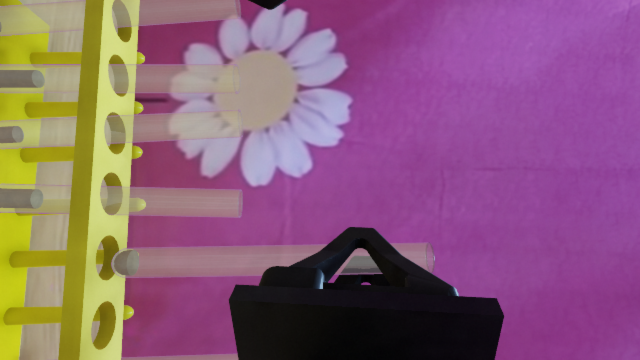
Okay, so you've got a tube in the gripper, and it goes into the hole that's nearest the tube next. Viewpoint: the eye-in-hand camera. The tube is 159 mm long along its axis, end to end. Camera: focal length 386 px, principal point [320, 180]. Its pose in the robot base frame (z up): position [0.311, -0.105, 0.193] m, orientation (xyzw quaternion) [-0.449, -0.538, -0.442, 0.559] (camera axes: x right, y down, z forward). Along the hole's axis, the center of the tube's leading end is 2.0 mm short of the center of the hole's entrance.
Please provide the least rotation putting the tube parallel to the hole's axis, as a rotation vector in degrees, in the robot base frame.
[-2, -1, 0]
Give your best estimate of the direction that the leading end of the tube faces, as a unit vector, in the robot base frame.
[-0.01, 0.03, -1.00]
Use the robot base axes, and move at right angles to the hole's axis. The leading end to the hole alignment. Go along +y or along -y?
-y
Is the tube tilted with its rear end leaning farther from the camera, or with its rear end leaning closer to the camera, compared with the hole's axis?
Closer
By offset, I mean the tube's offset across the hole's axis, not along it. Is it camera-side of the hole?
No.
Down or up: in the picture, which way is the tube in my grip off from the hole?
down
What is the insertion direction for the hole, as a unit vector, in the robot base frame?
[0.00, 0.00, -1.00]
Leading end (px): [113, 263]
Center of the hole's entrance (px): [108, 257]
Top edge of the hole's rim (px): [109, 235]
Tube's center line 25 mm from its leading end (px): [162, 262]
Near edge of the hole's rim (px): [95, 257]
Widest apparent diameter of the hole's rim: 45 px
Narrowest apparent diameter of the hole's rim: 23 px
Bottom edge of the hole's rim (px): [106, 280]
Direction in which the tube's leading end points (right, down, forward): [-1.00, 0.02, 0.02]
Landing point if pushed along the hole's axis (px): [109, 263]
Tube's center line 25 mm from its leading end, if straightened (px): [163, 261]
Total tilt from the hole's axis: 2°
